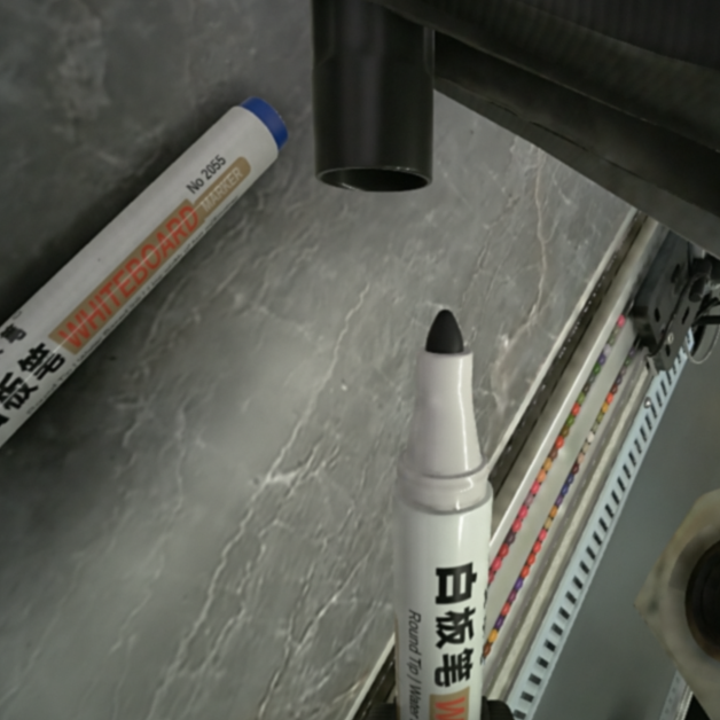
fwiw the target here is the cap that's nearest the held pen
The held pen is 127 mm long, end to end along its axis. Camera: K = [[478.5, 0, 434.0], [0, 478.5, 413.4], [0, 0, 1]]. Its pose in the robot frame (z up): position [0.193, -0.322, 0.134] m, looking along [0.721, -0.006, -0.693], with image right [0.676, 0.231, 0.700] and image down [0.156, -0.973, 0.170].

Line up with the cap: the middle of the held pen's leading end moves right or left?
left
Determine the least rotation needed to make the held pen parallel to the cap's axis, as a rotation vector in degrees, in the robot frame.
[-4, -1, -4]
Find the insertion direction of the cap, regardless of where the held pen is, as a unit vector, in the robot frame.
[-0.32, 0.95, 0.02]
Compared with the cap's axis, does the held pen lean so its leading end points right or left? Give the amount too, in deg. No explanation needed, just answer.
1° left
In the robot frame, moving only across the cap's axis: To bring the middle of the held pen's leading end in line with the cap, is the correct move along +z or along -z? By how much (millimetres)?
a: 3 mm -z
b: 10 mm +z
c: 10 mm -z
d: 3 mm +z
c
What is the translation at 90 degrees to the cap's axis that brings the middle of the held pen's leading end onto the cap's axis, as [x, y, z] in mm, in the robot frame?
[-2.4, -0.6, -10.0]
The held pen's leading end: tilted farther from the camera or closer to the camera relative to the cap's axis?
closer
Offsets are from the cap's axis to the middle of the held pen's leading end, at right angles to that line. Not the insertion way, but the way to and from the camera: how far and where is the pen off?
6 mm too close to the camera
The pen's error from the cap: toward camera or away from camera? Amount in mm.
Toward camera, 6 mm.
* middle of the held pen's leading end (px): [445, 309]
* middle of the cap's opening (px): [374, 181]
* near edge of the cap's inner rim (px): [370, 169]
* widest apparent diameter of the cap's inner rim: 102 px
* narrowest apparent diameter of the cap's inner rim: 22 px
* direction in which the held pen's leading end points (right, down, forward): [0.01, -0.94, -0.35]
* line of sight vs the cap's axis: 79°
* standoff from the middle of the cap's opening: 15 mm
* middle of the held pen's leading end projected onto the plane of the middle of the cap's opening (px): [448, 171]
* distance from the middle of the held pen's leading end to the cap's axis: 10 mm
